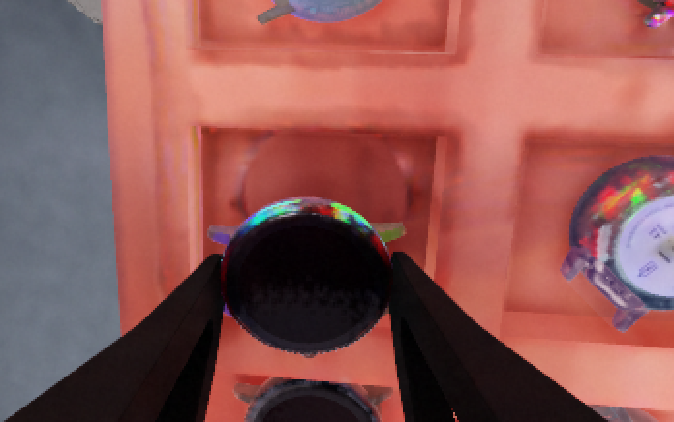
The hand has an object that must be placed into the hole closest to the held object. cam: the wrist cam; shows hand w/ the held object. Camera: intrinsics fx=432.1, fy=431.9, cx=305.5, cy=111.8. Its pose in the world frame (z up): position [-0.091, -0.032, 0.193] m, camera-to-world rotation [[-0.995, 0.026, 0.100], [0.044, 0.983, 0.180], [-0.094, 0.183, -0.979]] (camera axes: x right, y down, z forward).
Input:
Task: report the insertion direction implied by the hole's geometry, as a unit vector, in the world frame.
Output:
[0.00, 0.00, -1.00]
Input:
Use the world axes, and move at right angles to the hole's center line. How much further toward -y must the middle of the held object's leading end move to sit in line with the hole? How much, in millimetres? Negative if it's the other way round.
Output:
6.9
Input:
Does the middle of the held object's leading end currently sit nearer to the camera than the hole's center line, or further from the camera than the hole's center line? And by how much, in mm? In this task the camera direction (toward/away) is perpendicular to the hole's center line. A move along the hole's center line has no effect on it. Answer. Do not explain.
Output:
further, 7.0 mm
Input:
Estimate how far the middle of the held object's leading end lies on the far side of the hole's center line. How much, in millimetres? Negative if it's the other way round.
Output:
7.0
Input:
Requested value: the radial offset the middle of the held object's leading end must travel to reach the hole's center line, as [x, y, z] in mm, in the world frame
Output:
[-0.9, -6.9, 0.0]
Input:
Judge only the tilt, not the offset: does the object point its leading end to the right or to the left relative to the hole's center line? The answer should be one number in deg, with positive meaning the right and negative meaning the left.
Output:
-4
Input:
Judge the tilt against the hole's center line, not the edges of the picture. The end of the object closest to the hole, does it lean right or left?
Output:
It leans left.
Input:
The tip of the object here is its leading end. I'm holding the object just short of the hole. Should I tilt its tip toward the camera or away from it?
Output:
Away from the camera.
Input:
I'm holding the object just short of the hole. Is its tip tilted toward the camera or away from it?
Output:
Toward the camera.
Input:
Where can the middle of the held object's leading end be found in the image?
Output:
(307, 260)
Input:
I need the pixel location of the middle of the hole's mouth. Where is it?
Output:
(310, 230)
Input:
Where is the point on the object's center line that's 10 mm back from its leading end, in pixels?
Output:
(305, 284)
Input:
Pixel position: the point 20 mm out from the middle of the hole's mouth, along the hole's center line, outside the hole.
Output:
(302, 270)
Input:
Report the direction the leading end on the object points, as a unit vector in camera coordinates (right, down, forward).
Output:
[0.03, -0.25, 0.97]
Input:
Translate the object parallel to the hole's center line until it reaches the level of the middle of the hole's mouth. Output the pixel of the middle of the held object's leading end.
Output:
(308, 254)
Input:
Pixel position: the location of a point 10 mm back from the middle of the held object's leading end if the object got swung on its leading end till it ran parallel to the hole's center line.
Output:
(303, 281)
